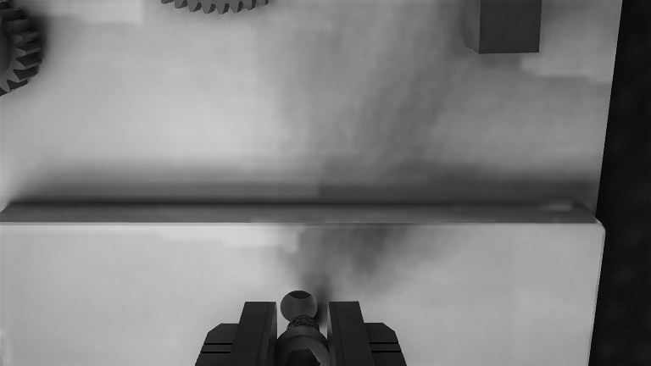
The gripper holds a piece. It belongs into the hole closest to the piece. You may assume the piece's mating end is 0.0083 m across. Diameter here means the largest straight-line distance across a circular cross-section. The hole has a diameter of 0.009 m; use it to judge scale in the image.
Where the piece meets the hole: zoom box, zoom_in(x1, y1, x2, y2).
zoom_in(250, 236, 380, 366)
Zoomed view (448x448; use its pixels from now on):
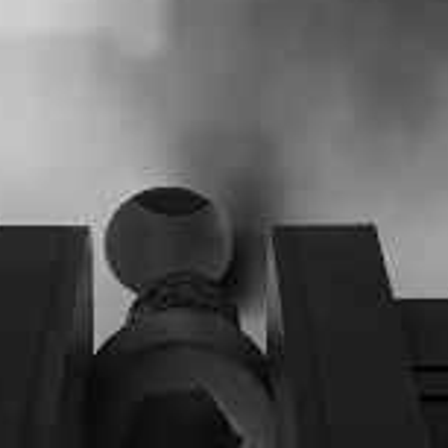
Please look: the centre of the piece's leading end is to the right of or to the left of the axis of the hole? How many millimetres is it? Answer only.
1.4 mm right
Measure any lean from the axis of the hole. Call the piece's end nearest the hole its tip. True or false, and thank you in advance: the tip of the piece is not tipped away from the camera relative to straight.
False
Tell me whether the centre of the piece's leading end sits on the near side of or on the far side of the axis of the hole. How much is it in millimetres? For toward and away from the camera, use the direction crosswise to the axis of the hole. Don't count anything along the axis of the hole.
5.5 mm to the far side
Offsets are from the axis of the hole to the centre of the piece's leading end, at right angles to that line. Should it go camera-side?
Yes.
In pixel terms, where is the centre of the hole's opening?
(168, 245)
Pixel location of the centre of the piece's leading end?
(183, 327)
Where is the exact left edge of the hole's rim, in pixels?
(105, 241)
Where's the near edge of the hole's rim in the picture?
(171, 188)
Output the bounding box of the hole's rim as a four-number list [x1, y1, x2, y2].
[106, 188, 230, 301]
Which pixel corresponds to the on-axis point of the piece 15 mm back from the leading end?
(180, 385)
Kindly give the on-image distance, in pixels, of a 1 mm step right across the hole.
13.9
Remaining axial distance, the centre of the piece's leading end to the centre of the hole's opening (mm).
1.9 mm
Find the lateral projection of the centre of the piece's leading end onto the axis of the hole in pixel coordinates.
(167, 258)
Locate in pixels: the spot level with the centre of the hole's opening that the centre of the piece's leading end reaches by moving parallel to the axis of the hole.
(183, 314)
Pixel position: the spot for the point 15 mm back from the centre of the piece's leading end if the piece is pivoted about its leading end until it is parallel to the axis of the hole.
(177, 441)
